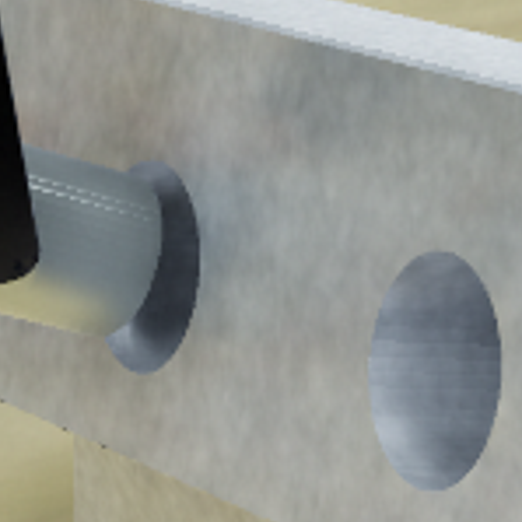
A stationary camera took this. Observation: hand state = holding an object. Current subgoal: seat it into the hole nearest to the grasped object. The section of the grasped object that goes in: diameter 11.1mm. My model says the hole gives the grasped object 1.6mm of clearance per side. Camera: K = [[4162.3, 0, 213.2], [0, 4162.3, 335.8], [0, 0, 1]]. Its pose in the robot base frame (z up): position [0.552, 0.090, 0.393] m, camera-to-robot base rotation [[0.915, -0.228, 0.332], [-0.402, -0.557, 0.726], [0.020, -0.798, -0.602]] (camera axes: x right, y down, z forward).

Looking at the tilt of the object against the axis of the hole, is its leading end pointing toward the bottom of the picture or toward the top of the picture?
Down
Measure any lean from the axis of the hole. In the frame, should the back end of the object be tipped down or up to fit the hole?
down
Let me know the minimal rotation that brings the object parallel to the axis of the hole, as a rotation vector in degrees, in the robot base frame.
[2, -8, 7]
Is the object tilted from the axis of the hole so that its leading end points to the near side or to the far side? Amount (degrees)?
3° to the near side
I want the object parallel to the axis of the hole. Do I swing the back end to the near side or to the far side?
Near side
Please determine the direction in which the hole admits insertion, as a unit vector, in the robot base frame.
[0.95, 0.00, -0.31]
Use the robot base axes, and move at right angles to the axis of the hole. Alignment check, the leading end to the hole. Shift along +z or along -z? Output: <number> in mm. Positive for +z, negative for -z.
-0.7
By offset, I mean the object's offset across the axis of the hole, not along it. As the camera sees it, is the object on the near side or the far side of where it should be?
the near side
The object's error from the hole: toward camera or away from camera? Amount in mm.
Toward camera, 0.7 mm.
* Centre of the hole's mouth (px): (146, 266)
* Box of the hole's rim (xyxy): [94, 159, 200, 374]
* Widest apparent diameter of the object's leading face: 168 px
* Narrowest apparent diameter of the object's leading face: 73 px
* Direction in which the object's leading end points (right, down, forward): [0.86, 0.23, 0.46]
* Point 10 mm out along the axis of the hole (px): (12, 260)
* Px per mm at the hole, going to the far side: 7.4
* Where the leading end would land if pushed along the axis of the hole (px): (151, 260)
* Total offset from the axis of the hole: 0.8 mm
